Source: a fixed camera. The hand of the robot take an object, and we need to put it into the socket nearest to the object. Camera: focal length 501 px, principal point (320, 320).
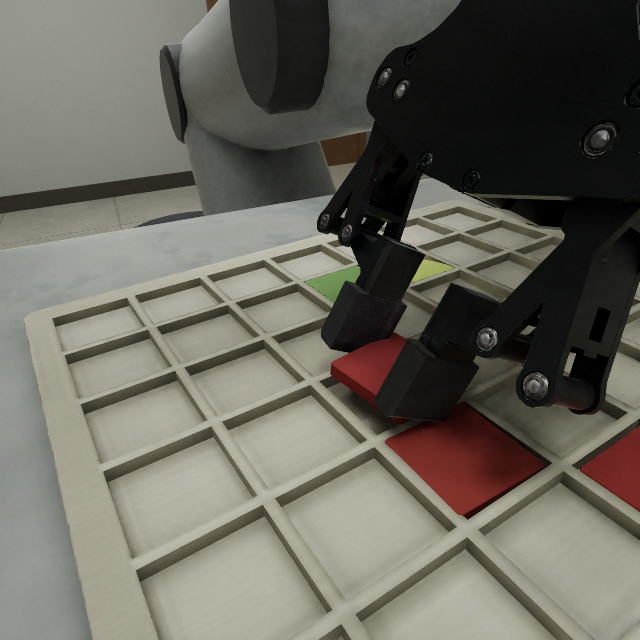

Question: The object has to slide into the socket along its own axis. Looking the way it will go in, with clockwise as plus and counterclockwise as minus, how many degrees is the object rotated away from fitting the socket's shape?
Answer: -9.2°

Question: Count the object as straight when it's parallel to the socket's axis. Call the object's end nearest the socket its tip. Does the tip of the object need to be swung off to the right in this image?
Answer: Yes.

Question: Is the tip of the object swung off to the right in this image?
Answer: No.

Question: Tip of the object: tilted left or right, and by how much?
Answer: Left by 5.5°

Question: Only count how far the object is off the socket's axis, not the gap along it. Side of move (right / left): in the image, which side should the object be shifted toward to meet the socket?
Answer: Left

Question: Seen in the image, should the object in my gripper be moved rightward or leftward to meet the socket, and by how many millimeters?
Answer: Leftward, 3 mm
